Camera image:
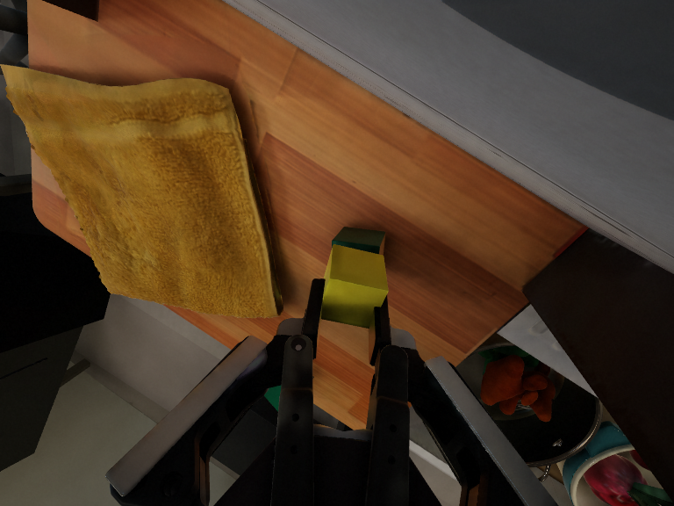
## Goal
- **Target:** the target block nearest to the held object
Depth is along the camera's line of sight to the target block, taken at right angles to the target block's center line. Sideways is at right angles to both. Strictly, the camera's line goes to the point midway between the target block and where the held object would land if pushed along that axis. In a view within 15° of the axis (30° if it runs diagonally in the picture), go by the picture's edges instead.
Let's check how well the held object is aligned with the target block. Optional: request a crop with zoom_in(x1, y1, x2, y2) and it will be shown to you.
zoom_in(300, 210, 410, 320)
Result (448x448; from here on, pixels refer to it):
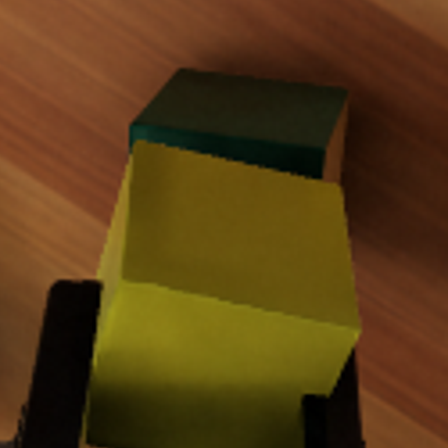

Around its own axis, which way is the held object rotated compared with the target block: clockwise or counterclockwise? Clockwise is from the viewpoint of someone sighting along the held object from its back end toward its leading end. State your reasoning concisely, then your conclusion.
Across its leading end, its midline runs from (111, 219) to (309, 262)
Matched to the target block, that would run from (109, 237) to (314, 244)
So it's rolled about 13° clockwise
So: clockwise

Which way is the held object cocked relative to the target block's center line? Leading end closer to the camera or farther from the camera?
closer

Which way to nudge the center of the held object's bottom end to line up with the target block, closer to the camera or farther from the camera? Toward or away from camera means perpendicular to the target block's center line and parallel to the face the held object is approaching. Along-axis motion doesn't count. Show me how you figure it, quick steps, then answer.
Leading end at (211, 241), target block at (218, 227)
Gap along the axis ≈ 7.9 mm
Pushed straight on, it lands at (223, 218)
Its miss has a component of 9.9 px closer to the camera
Scale that way ≈ 5.96 px/mm
Offset = 9.9 / 5.96 = 1.7 mm
So: farther

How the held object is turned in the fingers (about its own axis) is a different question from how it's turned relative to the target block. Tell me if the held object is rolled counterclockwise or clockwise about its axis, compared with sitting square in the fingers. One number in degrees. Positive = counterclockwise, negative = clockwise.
-9

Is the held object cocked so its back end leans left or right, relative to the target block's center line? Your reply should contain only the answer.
right

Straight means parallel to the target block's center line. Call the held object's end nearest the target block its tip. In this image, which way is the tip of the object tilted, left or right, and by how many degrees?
Left, 17 degrees

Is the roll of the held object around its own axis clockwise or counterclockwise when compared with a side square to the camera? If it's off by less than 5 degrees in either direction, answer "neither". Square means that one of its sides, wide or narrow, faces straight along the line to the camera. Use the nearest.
clockwise
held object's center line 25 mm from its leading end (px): (209, 366)
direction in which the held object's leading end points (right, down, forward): [0.05, -0.58, 0.81]
